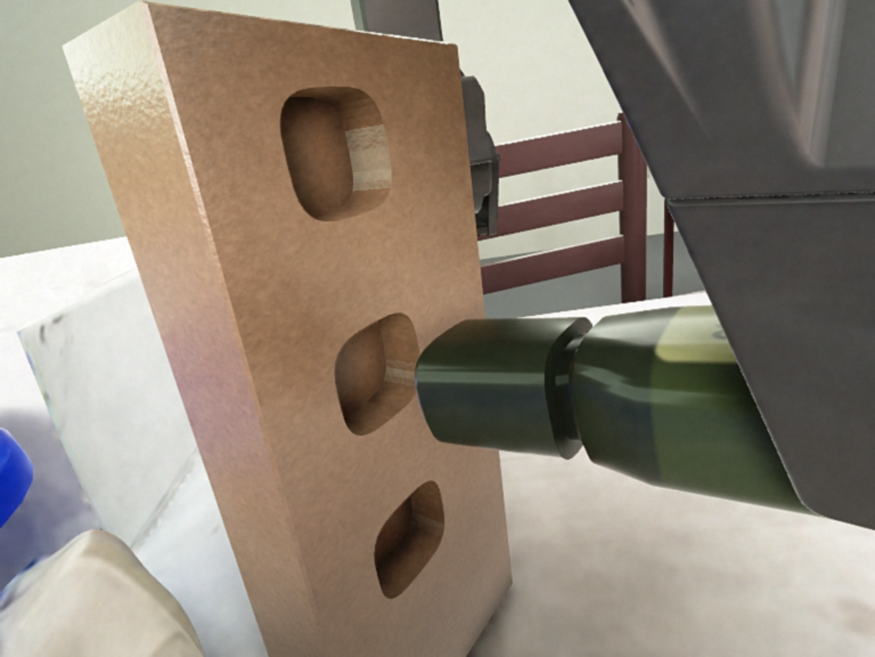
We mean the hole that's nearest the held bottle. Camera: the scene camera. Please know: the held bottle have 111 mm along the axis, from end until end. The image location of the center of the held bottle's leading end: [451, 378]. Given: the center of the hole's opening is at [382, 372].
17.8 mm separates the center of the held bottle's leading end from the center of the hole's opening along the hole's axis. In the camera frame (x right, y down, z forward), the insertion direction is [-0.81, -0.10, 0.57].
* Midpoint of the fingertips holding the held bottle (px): [852, 430]
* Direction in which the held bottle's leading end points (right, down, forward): [-0.78, 0.01, 0.63]
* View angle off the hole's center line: 50°
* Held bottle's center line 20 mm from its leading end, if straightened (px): [551, 396]
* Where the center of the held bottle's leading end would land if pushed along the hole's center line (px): [380, 365]
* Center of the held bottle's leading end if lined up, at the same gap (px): [453, 386]

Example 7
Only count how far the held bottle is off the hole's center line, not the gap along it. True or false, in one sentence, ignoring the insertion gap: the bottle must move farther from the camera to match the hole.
True, it must move farther from the camera.

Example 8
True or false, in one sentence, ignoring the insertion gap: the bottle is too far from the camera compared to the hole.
False, it is not too far from the camera.

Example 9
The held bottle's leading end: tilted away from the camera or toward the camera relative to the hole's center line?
Away

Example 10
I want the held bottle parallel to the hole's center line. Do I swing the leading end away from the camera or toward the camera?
Toward
